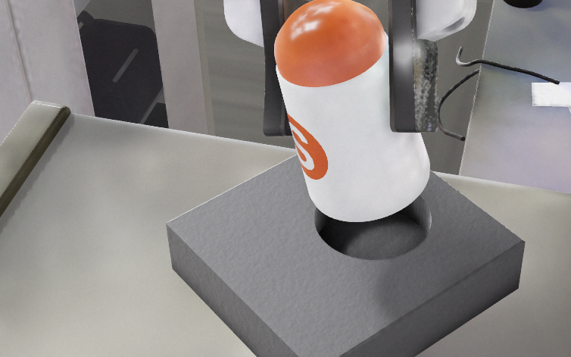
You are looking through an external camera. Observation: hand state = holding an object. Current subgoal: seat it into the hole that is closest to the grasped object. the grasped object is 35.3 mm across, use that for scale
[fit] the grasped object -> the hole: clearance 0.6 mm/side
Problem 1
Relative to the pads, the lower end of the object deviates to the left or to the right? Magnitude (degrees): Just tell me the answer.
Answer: Left, 1°

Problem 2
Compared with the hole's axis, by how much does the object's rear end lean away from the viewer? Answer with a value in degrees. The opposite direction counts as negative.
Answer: 1

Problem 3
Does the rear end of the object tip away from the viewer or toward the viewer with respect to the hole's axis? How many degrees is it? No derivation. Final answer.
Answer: Away, 1°

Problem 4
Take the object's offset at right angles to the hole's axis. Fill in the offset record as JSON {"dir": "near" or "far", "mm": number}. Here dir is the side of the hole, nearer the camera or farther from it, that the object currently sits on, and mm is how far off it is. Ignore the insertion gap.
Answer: {"dir": "near", "mm": 15}

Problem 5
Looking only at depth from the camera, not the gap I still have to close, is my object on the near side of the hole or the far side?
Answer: It's on the near side.

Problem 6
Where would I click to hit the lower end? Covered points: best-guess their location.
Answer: [370, 180]

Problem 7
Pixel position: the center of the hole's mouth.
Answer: [372, 217]

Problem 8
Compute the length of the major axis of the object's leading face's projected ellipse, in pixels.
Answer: 123 px

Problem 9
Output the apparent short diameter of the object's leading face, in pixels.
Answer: 79 px

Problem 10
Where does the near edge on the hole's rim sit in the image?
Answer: [371, 259]

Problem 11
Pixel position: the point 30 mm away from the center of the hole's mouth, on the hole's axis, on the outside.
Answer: [374, 144]

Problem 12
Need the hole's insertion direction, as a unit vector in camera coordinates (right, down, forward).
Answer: [0.03, 0.74, 0.67]

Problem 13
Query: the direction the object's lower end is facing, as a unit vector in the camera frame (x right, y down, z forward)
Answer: [0.27, 0.74, 0.62]

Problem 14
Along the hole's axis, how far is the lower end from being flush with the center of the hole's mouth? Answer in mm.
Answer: 29 mm

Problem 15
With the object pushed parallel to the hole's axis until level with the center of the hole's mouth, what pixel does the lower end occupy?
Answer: [368, 252]

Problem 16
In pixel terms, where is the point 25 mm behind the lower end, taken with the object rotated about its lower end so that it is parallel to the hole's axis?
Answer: [371, 111]

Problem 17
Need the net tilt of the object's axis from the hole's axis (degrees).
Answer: 14°
